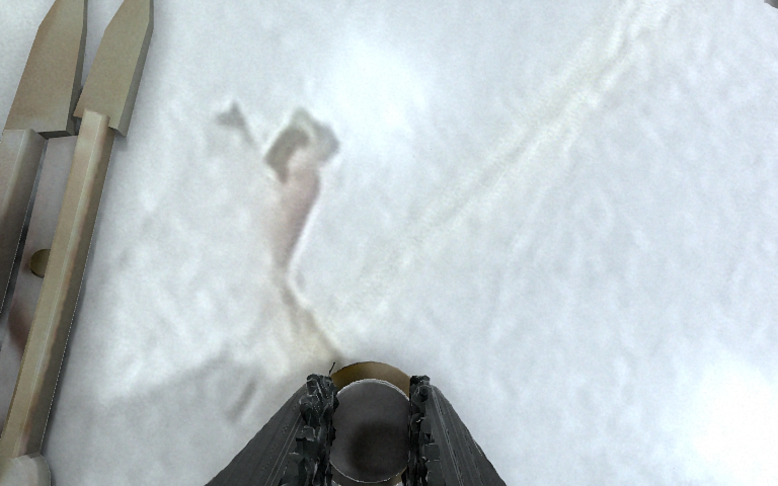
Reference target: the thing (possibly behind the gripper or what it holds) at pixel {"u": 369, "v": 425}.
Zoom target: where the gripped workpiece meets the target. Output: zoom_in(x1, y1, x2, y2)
zoom_in(250, 256, 480, 486)
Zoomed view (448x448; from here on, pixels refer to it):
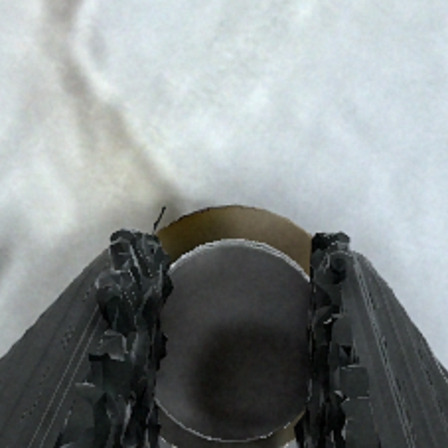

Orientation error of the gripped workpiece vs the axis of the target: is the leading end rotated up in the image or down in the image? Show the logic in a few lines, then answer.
Leading end at (234, 333)
10 mm back along its center line: (231, 358)
If it were straight, that would be at (236, 343)
The difference has a component of 14.4 px down in the image
At about 12.7 px/mm, that's 14.4 / 12.7 = 1.1 mm
Its rear end leans asin(1.1 / 10) = 6° that way, so its leading end points up in the image
Answer: up
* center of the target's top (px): (232, 329)
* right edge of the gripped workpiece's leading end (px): (327, 333)
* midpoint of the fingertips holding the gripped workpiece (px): (236, 295)
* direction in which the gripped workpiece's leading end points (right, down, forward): [-0.01, 0.12, 0.99]

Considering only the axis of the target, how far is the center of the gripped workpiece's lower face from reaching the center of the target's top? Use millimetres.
Unclear from nearly end-on: roughly 3 to 15 mm. A side view would settle it.
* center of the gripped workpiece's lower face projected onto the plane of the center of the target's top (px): (233, 328)
